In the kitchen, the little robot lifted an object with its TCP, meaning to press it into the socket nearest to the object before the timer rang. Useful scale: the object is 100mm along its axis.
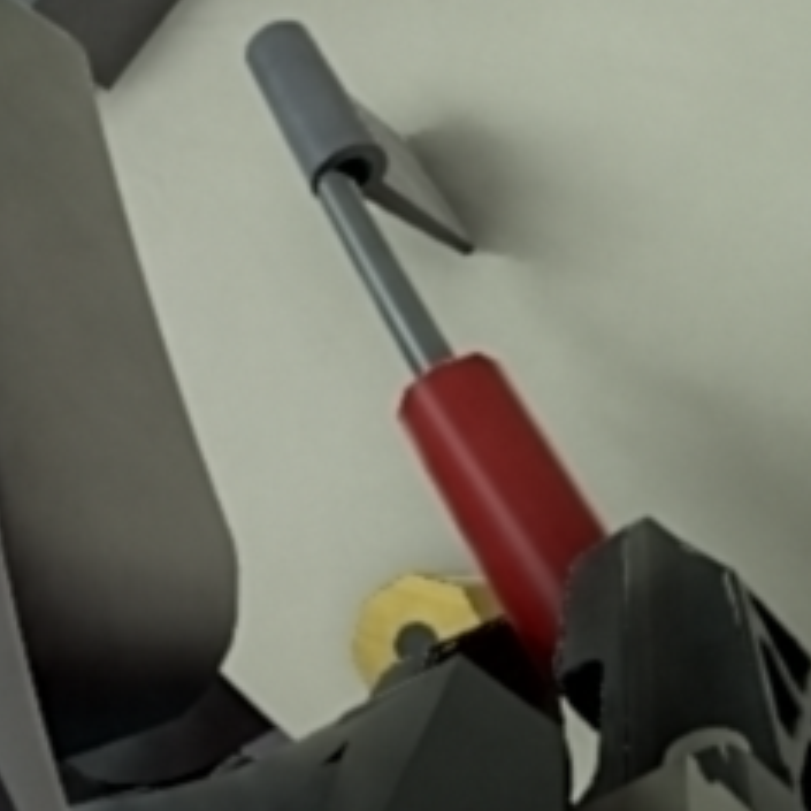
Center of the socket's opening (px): (350, 175)
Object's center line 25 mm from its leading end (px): (381, 272)
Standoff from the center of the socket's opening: 0.3 mm
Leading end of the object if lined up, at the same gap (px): (351, 176)
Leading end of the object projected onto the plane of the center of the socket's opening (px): (328, 177)
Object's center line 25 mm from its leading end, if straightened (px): (381, 272)
